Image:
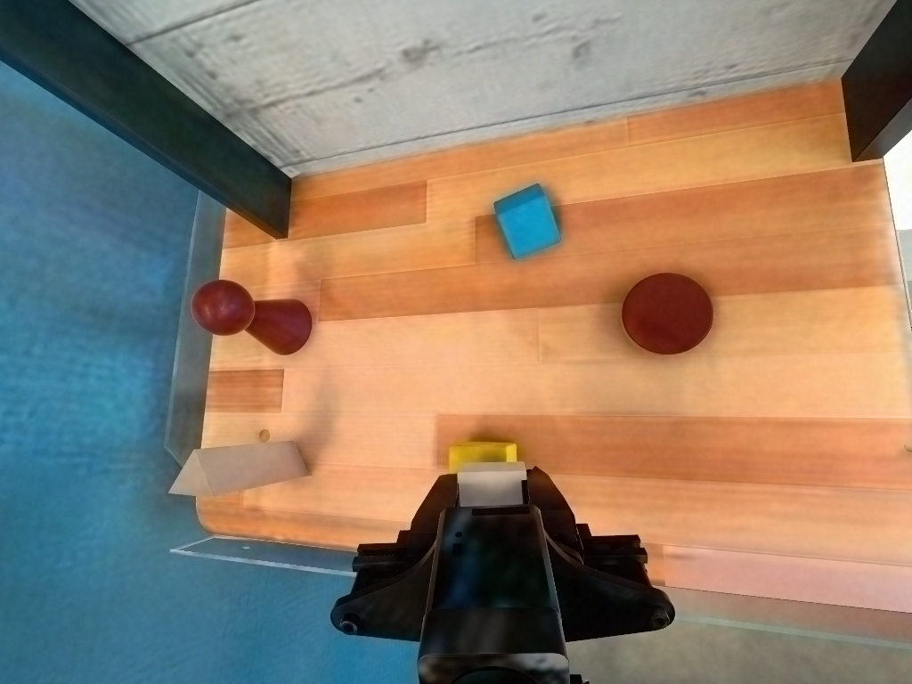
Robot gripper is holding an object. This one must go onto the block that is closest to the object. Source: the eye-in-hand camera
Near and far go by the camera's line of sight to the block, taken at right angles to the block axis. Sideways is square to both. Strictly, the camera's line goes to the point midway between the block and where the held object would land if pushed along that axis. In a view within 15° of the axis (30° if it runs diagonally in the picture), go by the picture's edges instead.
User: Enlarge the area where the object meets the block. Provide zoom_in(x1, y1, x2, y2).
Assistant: zoom_in(410, 410, 600, 600)
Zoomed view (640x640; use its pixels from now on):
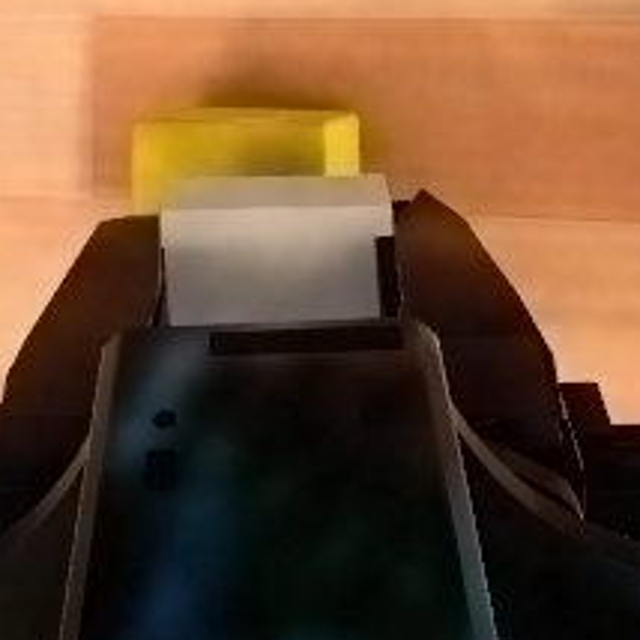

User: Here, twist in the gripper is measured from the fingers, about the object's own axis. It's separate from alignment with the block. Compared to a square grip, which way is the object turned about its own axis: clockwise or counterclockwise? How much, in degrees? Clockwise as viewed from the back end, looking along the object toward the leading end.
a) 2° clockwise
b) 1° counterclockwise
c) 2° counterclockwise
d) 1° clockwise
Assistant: a

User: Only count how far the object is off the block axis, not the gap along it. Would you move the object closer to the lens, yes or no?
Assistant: No

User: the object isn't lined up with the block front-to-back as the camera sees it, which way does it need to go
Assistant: back, away from the camera

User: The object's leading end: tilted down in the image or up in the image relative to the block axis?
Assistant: Up
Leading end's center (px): (279, 284)
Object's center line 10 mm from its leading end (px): (279, 311)
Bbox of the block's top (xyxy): [126, 115, 328, 339]
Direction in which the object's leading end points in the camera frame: [0.08, 0.00, 1.00]
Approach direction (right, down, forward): [0.30, 0.16, 0.94]
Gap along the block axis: 12 mm
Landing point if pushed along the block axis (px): (297, 270)
